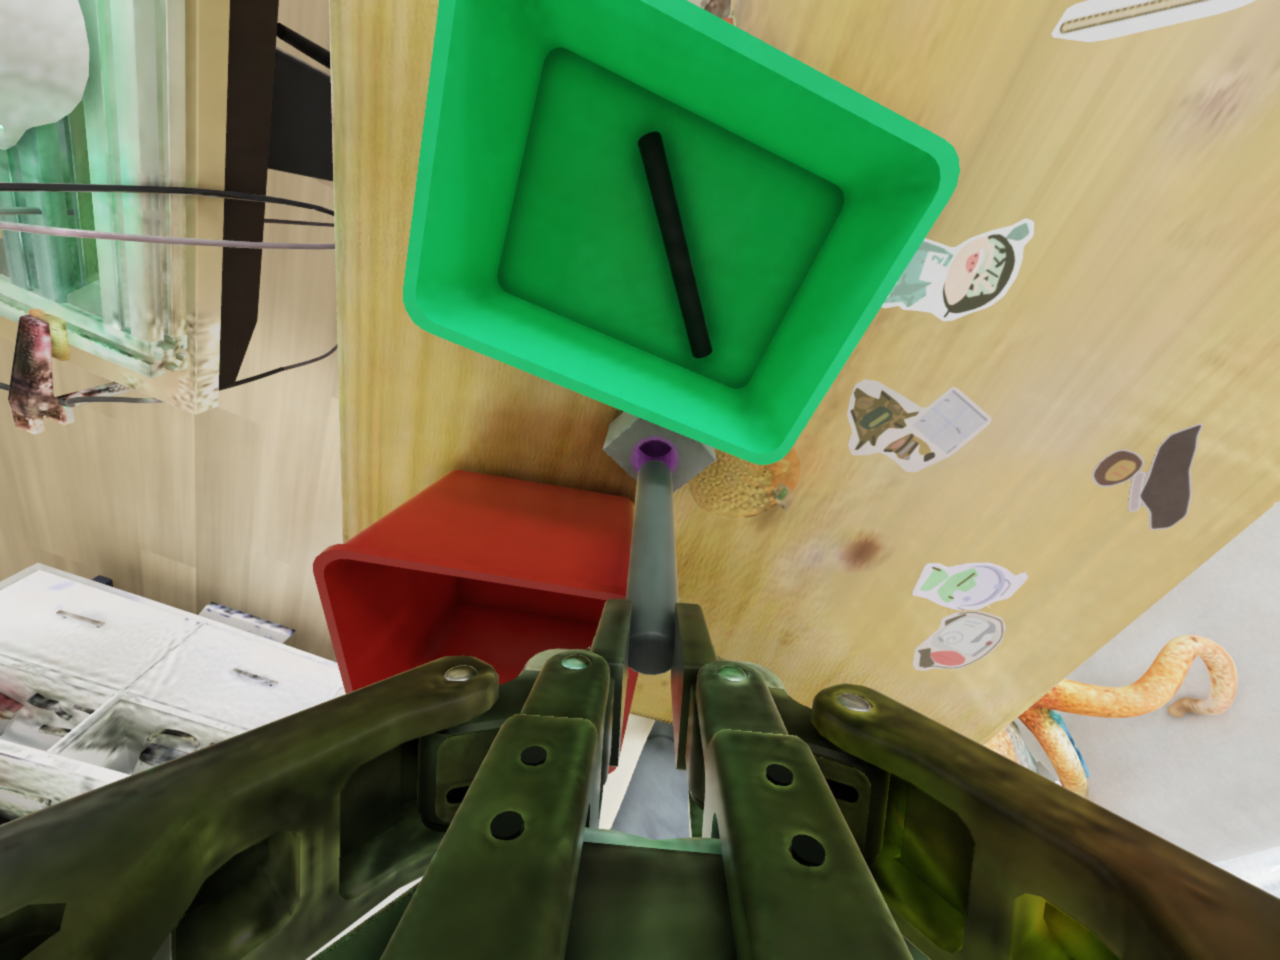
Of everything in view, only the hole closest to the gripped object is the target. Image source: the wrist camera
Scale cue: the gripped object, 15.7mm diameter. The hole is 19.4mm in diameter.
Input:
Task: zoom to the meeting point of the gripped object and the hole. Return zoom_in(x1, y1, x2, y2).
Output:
zoom_in(600, 400, 740, 540)
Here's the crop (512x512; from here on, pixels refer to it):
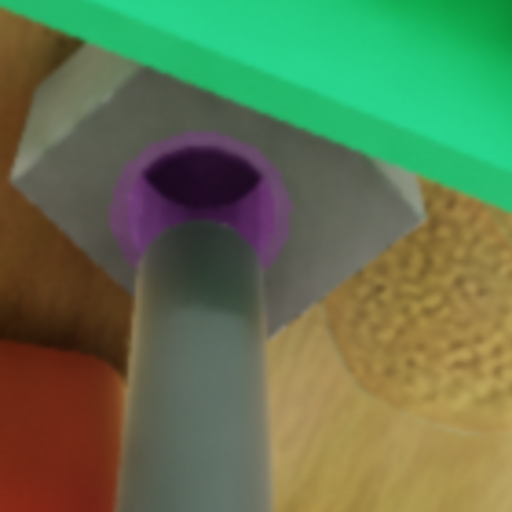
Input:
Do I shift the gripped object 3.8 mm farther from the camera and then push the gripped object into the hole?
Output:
No. That move goes the wrong way. Move the gripped object 3.8 mm closer to the camera. Then slide it straight in.
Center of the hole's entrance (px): (200, 215)
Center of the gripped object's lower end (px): (200, 270)
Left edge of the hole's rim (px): (125, 212)
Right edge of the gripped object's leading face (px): (262, 272)
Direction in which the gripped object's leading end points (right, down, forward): [0.04, -0.46, 0.89]
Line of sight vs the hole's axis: 26.2°
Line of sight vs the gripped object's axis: 26.8°
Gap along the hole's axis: 8.2 mm
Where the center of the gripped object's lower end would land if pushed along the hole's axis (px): (201, 241)
